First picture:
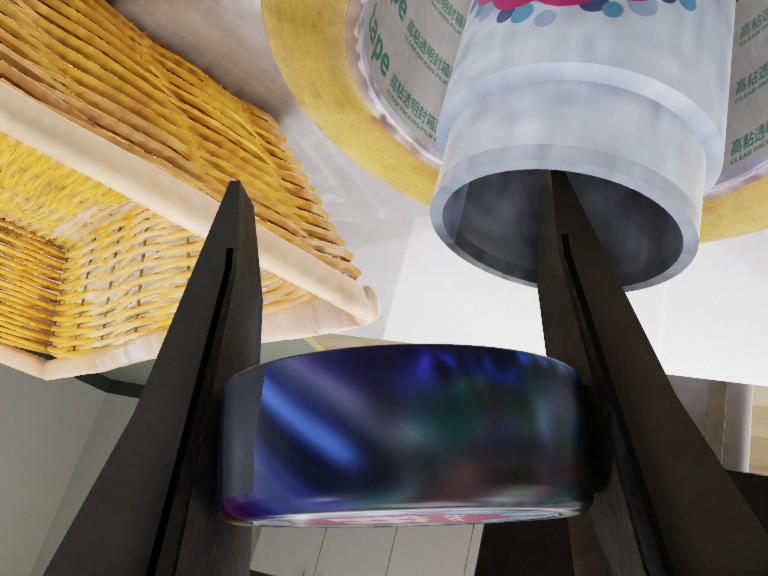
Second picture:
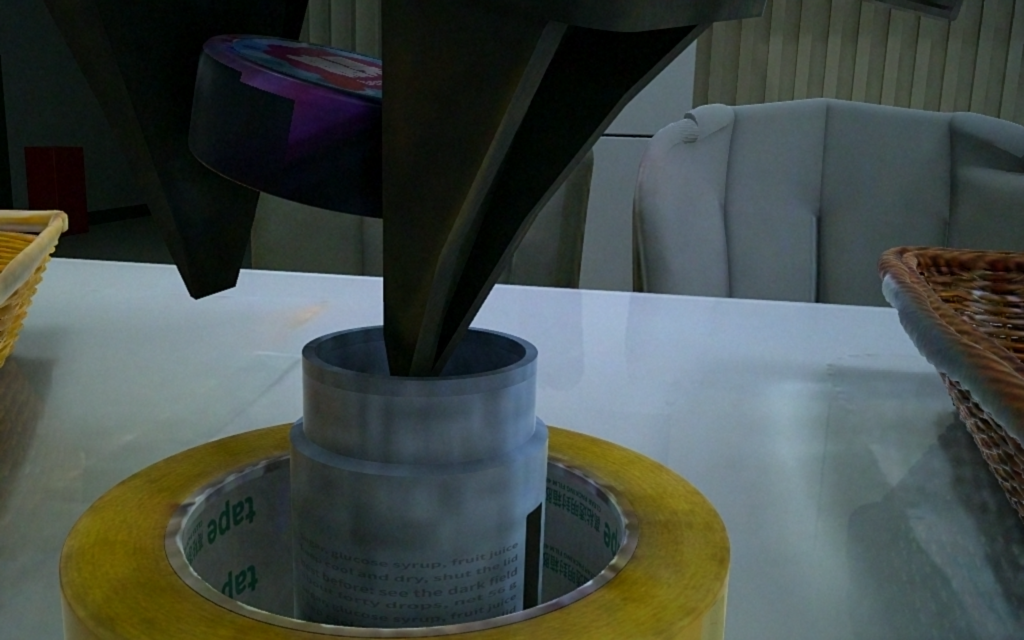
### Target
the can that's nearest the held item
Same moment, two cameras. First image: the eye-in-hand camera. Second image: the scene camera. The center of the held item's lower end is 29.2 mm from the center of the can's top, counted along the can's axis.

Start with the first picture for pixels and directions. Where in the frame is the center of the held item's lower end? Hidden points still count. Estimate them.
[400, 391]

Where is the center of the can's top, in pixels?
[556, 237]

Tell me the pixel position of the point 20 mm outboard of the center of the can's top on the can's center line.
[534, 358]

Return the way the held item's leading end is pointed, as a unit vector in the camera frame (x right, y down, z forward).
[-0.03, -0.93, 0.36]

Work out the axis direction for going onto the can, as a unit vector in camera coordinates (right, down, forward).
[0.25, -0.89, 0.37]

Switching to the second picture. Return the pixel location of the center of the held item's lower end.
[338, 170]

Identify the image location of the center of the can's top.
[421, 348]

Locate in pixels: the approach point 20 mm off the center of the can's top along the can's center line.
[422, 231]

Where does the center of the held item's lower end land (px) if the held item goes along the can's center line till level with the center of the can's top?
[339, 335]

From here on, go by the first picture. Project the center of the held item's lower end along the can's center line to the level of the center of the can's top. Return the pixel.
[445, 215]

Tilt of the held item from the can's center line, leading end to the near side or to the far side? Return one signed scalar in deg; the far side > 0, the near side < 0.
-3

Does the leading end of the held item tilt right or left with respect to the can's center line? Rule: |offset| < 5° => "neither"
Left

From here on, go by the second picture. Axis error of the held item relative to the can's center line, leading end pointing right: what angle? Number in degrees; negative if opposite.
-11

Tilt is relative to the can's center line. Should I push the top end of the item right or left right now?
Left

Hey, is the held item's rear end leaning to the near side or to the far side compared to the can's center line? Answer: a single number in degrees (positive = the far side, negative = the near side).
-11

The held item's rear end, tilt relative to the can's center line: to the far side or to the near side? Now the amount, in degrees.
11° to the near side
